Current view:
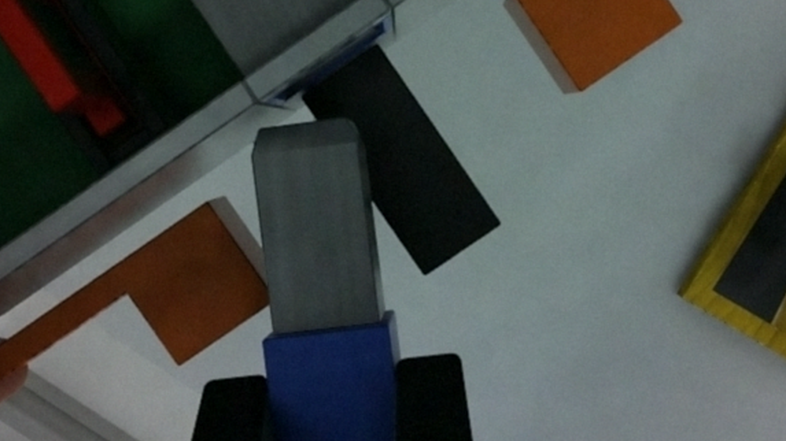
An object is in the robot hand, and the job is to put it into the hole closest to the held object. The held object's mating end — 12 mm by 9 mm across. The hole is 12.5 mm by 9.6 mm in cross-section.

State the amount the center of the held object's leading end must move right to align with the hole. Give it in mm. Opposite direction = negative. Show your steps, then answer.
Leading end at (306, 124), hole at (332, 62)
Gap along the axis ≈ 4.2 mm
Pushed straight in, it lands at (285, 93)
Its miss has a component of 55.8 px left
Scale that way ≈ 8.72 px/mm
Offset = 55.8 / 8.72 = 6.4 mm
Final answer: 6.4

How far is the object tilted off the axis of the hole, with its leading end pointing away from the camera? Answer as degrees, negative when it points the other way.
2

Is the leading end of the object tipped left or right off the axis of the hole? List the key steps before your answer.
Leading end at (306, 124)
30 mm back along its center line: (339, 384)
If it were straight, that would be at (453, 338)
The difference has a component of 118.8 px left
At about 8.7 px/mm, that's 118.8 / 8.7 = 13.7 mm
Its tail end leans asin(13.7 / 30) = 27° that way, so its leading end points right
Final answer: Right

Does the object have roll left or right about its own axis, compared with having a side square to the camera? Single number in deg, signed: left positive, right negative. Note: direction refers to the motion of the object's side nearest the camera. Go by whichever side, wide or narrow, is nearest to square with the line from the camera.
8

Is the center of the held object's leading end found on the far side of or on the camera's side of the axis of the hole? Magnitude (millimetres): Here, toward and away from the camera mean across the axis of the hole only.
0.2 mm to the camera's side

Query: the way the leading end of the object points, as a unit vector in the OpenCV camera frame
[-0.12, -0.99, 0.01]

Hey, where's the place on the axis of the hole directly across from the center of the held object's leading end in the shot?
(352, 93)
